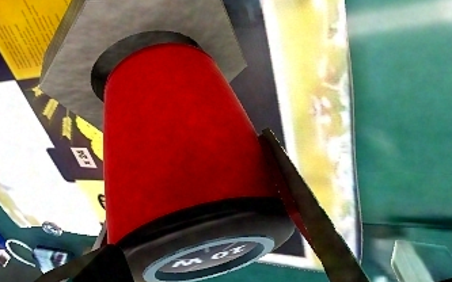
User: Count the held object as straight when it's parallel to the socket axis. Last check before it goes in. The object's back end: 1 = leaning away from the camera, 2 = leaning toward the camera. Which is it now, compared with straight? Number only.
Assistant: 2

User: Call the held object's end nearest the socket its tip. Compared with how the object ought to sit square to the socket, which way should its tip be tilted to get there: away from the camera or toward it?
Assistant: Toward it

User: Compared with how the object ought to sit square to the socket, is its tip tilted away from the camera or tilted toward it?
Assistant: Away from the camera

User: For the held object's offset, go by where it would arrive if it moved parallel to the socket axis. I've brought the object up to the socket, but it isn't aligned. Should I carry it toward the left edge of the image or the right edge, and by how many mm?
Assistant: The left edge, 6 mm
